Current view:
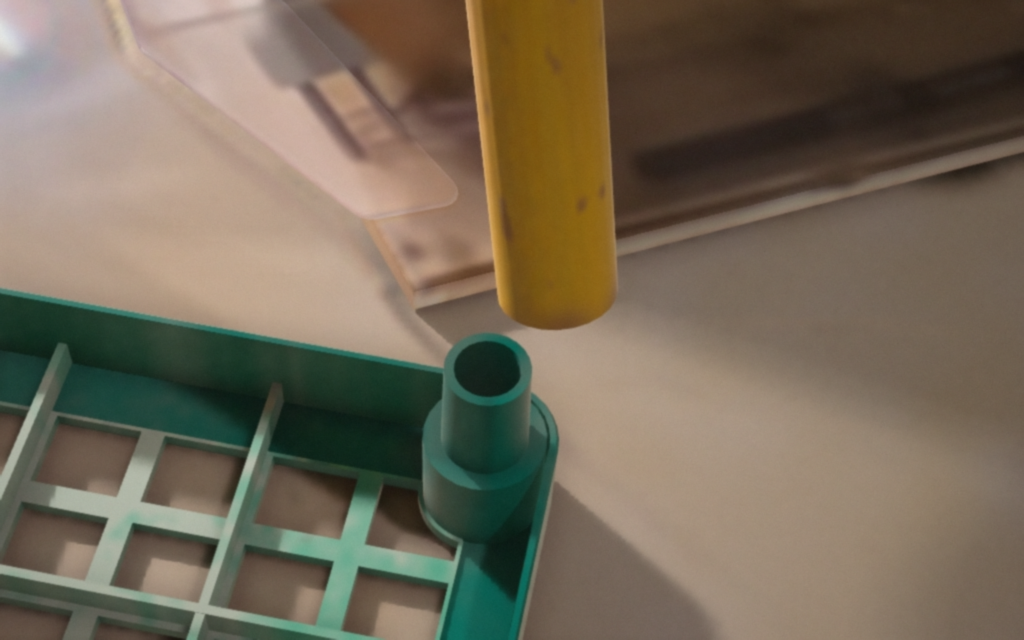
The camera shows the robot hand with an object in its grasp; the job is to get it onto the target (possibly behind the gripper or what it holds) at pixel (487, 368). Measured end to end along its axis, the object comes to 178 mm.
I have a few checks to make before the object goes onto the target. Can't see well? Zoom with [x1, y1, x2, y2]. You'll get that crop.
[270, 0, 880, 610]
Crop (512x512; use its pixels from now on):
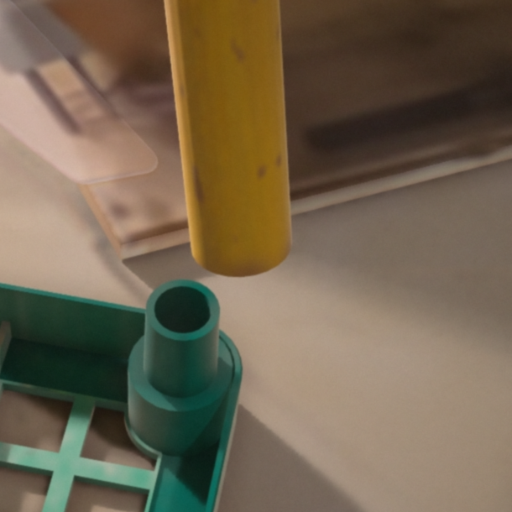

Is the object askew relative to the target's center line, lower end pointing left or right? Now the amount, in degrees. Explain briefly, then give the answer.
Lower end at (241, 244)
50 mm back along its center line: (223, 18)
If it were straight, that would be at (258, 62)
The difference has a component of 37.5 px left
At about 5.91 px/mm, that's 37.5 / 5.91 = 6.3 mm
Its tail end leans asin(6.3 / 50) = 7° that way, so its lower end points right
Answer: 7° right

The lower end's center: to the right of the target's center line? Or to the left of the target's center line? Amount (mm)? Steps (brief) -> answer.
Lower end at (241, 244), target at (182, 309)
Gap along the axis ≈ 26.8 mm
Pushed straight on, it lands at (234, 322)
Its miss has a component of 52.2 px right
Scale that way ≈ 4.8 px/mm
Offset = 52.2 / 4.8 = 10.9 mm
Answer: 10.9 mm right

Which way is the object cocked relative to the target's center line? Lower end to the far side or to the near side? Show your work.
Lower end at (241, 244)
50 mm back along its center line: (223, 18)
If it were straight, that would be at (258, 62)
The difference has a component of 49.9 px to the far side
At about 4.21 px/mm, that's 49.9 / 4.21 = 11.9 mm
Its tail end leans asin(11.9 / 50) = 14° that way, so its lower end points to the near side
Answer: near side

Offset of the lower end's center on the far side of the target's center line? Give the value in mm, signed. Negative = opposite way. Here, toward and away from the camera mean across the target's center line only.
-2.4
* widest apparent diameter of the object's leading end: 101 px
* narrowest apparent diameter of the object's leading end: 63 px
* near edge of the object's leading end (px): (238, 277)
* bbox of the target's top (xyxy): [145, 279, 220, 340]
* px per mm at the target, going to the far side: 3.9
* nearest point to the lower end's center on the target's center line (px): (186, 231)
